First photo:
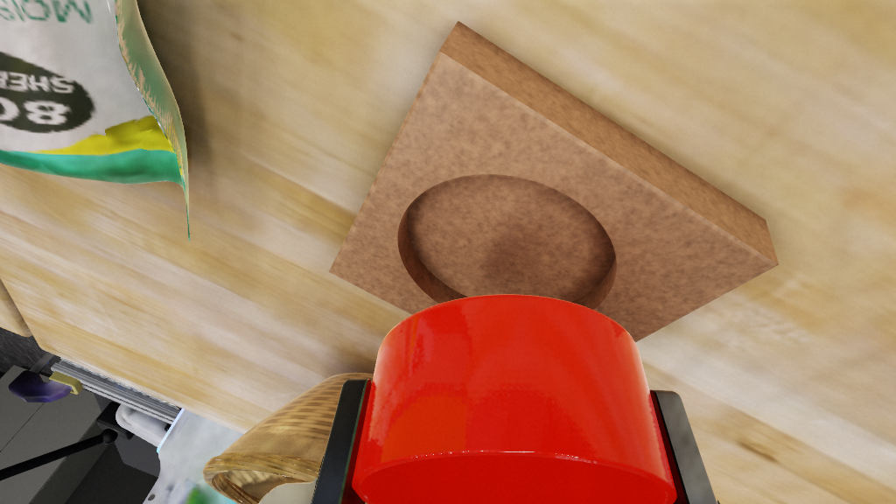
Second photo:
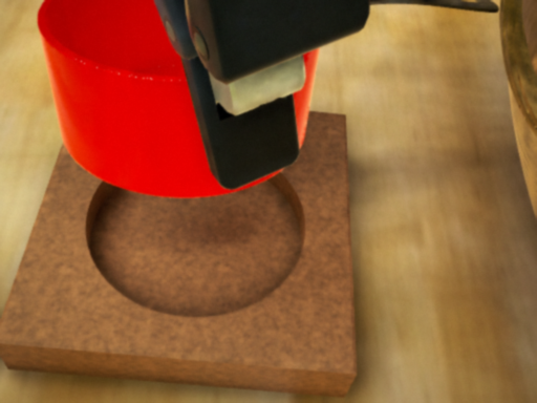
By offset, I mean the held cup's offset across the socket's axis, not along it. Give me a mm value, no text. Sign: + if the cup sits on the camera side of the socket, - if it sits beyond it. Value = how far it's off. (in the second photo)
-6.9
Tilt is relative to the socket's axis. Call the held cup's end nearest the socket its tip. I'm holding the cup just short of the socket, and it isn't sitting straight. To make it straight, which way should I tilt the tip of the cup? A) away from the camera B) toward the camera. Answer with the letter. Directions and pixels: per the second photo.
A
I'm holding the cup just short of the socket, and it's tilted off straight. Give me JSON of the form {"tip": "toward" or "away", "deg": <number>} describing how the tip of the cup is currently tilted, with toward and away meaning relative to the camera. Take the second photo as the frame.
{"tip": "toward", "deg": 12}
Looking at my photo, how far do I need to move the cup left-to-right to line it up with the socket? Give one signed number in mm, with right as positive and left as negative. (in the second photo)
+3.8 mm
